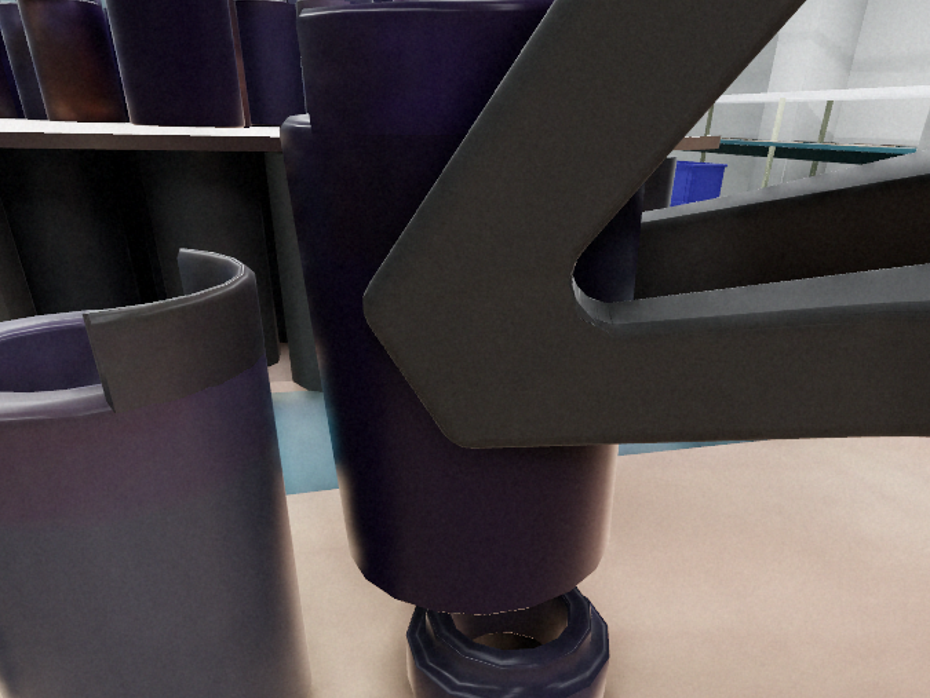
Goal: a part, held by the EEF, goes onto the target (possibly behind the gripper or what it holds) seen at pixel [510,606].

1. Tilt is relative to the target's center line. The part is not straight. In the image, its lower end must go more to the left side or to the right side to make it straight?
left

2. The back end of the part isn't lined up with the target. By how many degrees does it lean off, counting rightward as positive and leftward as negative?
-3°

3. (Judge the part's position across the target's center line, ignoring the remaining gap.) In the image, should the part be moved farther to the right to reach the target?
Yes

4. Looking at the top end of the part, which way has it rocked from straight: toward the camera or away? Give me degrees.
Toward the camera, 3°

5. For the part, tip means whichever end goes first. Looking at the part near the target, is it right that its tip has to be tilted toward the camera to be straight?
Yes

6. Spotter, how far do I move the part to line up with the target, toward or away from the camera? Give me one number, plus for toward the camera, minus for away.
+3.4 mm

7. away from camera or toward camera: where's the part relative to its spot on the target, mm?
away from camera, 3.4 mm
